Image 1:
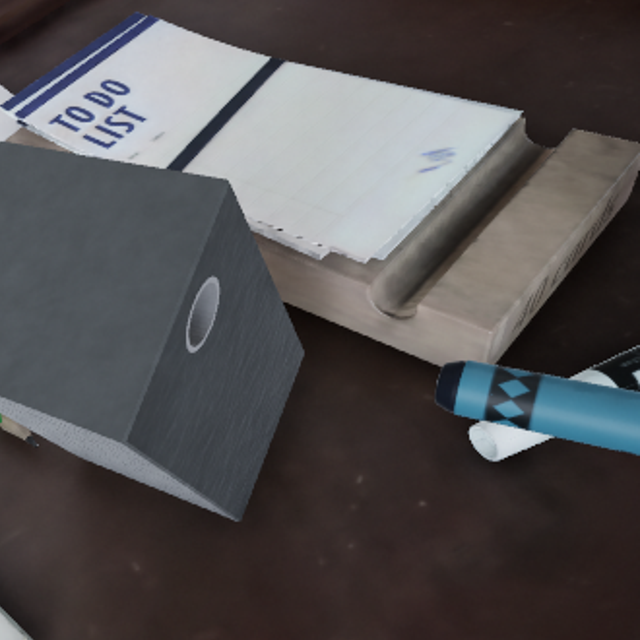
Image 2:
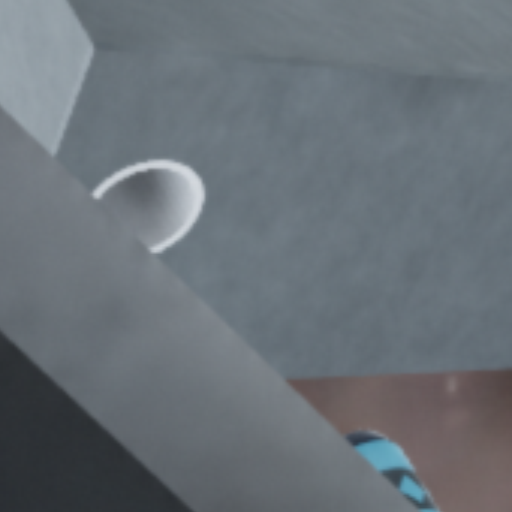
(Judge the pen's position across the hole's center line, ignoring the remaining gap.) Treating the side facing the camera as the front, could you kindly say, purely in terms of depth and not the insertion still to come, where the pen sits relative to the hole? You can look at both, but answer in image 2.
Behind it
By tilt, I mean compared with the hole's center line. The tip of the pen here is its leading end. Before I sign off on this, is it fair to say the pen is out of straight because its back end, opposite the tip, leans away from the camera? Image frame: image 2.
No
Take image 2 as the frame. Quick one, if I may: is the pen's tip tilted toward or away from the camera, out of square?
Away
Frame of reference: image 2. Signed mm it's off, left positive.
-6 mm
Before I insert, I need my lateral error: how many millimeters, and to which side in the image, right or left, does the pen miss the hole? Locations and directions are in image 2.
6 mm, right
